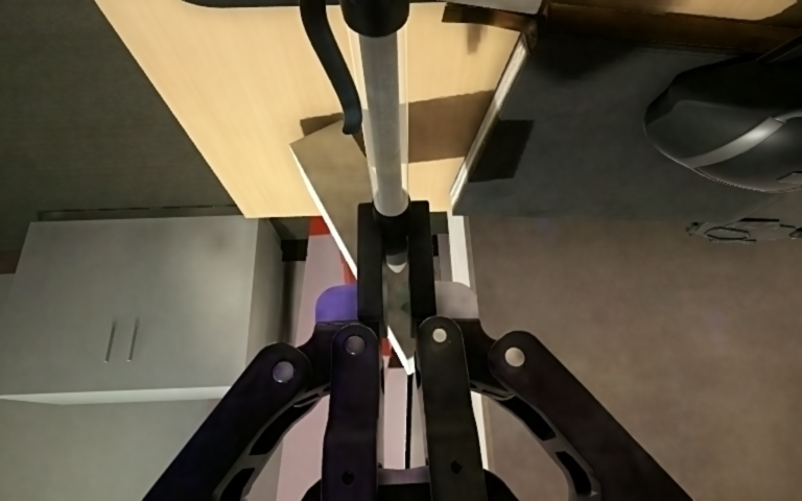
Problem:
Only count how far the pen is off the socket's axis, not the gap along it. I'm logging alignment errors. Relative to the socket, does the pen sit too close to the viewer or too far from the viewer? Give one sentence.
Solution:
It sits too far from the viewer.

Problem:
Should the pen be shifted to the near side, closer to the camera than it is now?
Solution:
Yes

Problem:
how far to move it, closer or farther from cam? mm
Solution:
closer, 4 mm

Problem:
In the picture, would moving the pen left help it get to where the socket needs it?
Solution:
No
